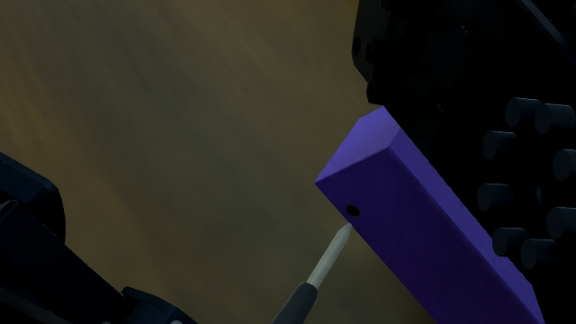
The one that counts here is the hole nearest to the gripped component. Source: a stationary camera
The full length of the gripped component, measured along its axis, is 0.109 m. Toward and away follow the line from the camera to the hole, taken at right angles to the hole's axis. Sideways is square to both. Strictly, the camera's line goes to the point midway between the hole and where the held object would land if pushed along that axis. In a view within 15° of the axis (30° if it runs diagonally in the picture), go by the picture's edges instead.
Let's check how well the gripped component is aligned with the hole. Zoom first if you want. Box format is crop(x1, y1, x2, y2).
crop(300, 170, 400, 270)
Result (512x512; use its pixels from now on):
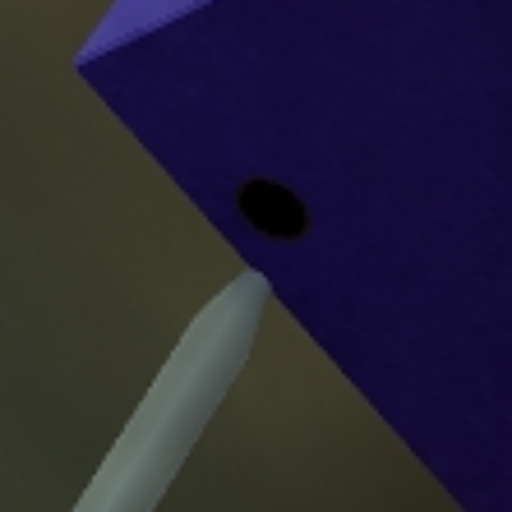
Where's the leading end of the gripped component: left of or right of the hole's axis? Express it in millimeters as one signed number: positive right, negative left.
1.9
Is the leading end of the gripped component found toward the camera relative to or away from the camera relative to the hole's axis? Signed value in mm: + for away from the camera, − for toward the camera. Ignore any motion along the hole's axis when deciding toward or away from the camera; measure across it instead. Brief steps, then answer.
Leading end at (255,281), hole at (273,209)
Gap along the axis ≈ 9.6 mm
Pushed straight in, it lands at (310,199)
Its miss has a component of 29.5 px toward the camera
Scale that way ≈ 8.74 px/mm
Offset = 29.5 / 8.74 = 3.4 mm
Answer: -3.4
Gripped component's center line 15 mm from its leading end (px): (168,421)
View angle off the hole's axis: 49 degrees
